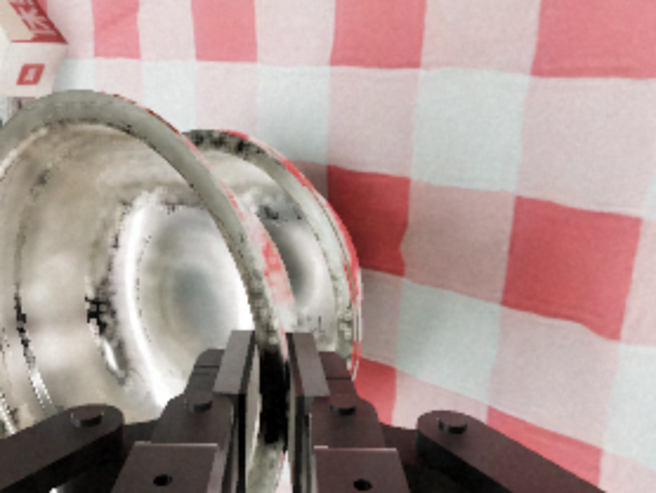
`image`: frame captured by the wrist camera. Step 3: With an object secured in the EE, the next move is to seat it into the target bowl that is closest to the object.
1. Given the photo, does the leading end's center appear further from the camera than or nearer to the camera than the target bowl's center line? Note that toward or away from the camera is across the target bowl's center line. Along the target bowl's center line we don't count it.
nearer
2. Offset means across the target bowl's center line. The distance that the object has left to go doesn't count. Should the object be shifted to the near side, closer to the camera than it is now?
No
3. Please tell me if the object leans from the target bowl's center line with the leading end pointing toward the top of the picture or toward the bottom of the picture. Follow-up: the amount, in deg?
down, 2 deg
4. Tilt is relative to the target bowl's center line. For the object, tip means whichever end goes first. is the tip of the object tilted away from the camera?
yes
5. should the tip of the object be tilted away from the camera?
no
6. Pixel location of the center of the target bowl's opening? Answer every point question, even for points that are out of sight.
[217, 294]
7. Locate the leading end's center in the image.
[200, 302]
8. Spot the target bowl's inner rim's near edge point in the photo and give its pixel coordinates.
[325, 254]
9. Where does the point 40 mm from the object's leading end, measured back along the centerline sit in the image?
[99, 335]
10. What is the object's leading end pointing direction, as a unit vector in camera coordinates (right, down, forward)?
[0.58, -0.14, 0.80]
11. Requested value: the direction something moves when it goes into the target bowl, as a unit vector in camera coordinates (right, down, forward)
[0.63, -0.19, 0.75]
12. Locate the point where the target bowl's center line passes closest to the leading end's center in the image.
[145, 321]
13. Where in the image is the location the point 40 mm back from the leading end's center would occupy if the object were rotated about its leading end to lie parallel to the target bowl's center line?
[94, 342]
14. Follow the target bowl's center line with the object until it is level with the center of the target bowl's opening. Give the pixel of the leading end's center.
[272, 275]
